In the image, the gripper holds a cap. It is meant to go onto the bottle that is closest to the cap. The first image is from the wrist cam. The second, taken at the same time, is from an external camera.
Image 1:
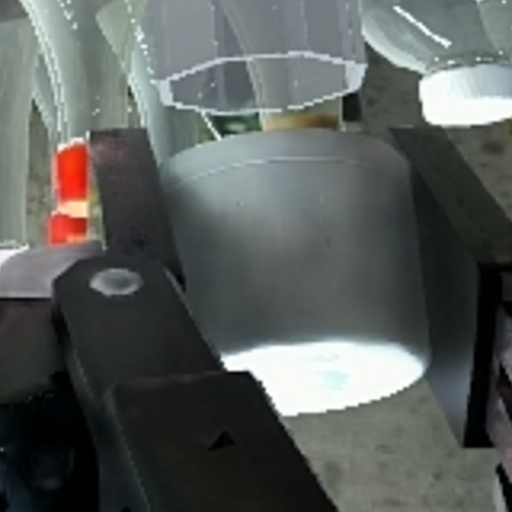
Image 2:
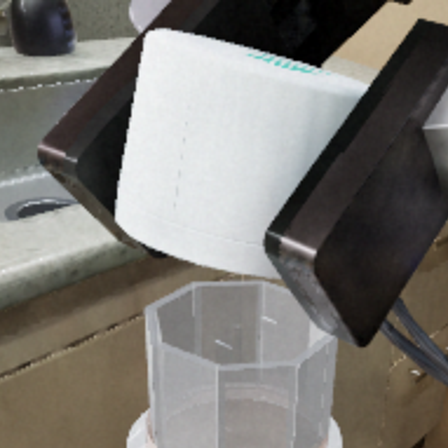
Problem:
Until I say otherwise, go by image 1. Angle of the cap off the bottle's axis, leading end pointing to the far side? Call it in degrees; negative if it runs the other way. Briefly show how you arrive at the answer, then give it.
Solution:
If it were straight, the cap would be seen about 78° from end-on
It's seen about 67° from end-on
Its back end leans 78 - 67 = 11° to the near side, so its leading end points to the far side
So: 11
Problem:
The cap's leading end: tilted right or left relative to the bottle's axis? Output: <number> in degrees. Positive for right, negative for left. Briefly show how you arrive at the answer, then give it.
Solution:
Leading end at [272, 186]
20 mm back along its center line: [294, 349]
If it were straight, that would be at [290, 356]
The difference has a component of 4.6 px right
At about 8.83 px/mm, that's 4.6 / 8.83 = 0.5 mm
Its back end leans asin(0.5 / 20) = 1° that way, so its leading end points left
So: -1
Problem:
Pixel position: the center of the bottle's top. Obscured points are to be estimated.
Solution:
[260, 85]
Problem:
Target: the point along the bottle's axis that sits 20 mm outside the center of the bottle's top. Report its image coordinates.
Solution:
[277, 246]
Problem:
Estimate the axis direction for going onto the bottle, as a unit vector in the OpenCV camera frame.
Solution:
[-0.05, -0.93, 0.37]
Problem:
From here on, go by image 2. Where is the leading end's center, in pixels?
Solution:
[246, 239]
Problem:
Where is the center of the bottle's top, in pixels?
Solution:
[242, 321]
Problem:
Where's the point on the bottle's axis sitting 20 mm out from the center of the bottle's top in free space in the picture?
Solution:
[245, 189]
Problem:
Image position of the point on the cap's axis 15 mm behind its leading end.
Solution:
[264, 129]
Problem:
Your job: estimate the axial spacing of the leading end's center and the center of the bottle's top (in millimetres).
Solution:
12.8 mm
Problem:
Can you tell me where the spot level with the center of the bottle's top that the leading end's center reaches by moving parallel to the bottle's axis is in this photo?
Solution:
[244, 320]
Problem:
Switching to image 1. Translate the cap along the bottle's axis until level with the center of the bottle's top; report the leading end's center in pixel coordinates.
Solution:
[262, 85]
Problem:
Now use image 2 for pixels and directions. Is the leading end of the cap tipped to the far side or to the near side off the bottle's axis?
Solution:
near side
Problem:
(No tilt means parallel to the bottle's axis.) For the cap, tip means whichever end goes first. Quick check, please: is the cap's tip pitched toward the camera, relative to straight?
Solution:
Yes
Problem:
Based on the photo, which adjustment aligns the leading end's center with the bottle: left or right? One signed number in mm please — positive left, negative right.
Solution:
0.3
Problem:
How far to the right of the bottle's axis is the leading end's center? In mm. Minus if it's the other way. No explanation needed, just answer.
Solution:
0.3
